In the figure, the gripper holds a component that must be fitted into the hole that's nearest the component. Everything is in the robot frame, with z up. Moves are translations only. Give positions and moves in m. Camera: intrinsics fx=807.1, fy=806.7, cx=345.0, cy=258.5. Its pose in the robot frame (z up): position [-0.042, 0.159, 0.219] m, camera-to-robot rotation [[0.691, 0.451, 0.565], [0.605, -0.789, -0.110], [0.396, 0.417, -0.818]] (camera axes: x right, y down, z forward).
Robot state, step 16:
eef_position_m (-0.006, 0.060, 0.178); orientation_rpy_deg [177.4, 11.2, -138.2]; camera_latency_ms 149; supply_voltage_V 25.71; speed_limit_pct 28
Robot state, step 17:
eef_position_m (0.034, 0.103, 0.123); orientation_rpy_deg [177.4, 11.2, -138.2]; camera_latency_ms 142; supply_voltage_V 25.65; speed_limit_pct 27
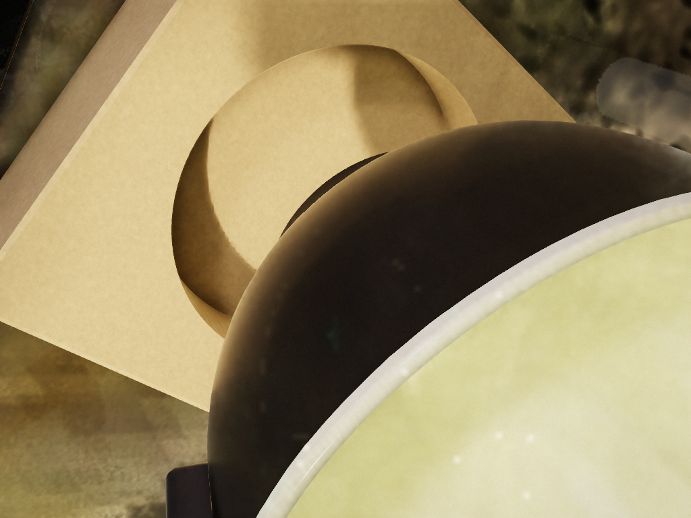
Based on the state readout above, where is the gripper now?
(0.034, 0.103, 0.123)
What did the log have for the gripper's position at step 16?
(-0.006, 0.060, 0.178)
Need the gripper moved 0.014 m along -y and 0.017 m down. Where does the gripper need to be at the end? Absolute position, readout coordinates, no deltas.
(0.034, 0.089, 0.106)
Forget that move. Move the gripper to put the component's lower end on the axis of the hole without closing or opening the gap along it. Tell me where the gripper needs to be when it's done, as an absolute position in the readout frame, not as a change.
(0.045, 0.101, 0.123)
